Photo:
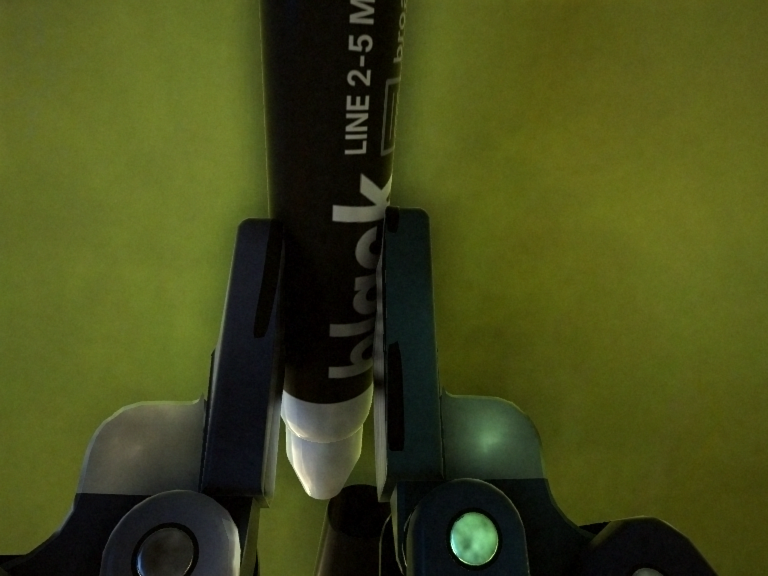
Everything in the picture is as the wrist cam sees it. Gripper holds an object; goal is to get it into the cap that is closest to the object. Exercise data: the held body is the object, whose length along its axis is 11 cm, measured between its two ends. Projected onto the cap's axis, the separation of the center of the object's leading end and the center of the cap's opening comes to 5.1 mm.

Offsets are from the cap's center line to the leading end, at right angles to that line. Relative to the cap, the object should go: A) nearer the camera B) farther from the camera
A
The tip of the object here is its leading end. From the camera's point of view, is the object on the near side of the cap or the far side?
The far side.
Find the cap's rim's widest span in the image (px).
71
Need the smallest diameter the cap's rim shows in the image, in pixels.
54
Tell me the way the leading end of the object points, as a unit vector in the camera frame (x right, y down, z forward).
[-0.07, 0.87, 0.48]
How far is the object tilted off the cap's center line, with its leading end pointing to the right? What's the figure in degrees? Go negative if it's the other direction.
2
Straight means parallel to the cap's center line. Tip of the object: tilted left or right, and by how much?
Right by 2°
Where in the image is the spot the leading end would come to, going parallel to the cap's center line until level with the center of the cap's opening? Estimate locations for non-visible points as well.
[321, 502]
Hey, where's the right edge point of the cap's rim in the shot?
[399, 514]
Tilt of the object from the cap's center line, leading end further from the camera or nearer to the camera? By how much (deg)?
8 degrees further
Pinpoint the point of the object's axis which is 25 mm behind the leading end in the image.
[325, 386]
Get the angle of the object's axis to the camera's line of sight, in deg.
41
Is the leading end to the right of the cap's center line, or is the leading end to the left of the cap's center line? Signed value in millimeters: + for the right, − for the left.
-8.8
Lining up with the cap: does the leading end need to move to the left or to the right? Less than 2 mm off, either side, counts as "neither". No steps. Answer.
right
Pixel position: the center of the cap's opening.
[363, 510]
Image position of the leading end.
[323, 483]
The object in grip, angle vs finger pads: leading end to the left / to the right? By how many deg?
1 degree right
